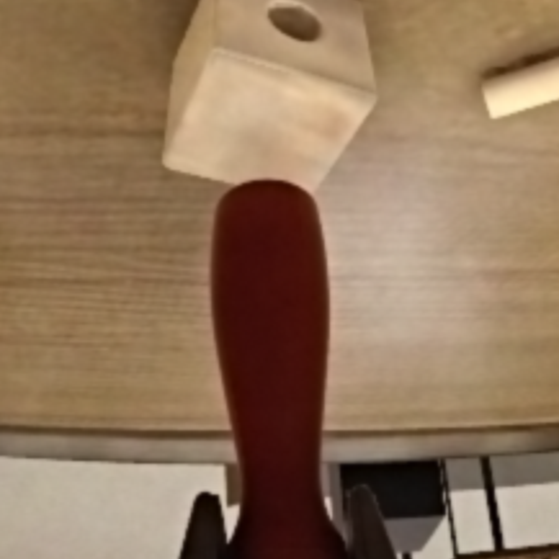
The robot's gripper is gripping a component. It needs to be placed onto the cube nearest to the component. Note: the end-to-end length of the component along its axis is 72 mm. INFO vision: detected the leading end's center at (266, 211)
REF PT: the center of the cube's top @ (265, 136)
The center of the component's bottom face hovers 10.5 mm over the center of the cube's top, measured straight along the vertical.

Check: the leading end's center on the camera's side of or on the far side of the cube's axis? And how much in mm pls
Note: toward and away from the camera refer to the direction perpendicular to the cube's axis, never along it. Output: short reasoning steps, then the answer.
Leading end at (266, 211), cube at (265, 136)
Gap along the axis ≈ 10.5 mm
Pushed straight on, it lands at (265, 166)
Its miss has a component of 30.1 px away from the camera
Scale that way ≈ 3.95 px/mm
Offset = 30.1 / 3.95 = 7.6 mm
So: 7.6 mm to the far side

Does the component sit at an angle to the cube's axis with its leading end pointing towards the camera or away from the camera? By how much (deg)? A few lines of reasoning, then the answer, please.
Leading end at (266, 211)
50 mm back along its center line: (279, 497)
If it were straight, that would be at (275, 499)
The difference has a component of 1.6 px towards the camera
At about 2.19 px/mm, that's 1.6 / 2.19 = 0.7 mm
Its tail end leans asin(0.7 / 50) = 1° that way, so its leading end points away from the camera
So: 1 deg away

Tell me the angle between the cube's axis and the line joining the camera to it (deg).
45

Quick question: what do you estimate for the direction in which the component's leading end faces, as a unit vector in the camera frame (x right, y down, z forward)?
[-0.10, -0.79, 0.60]
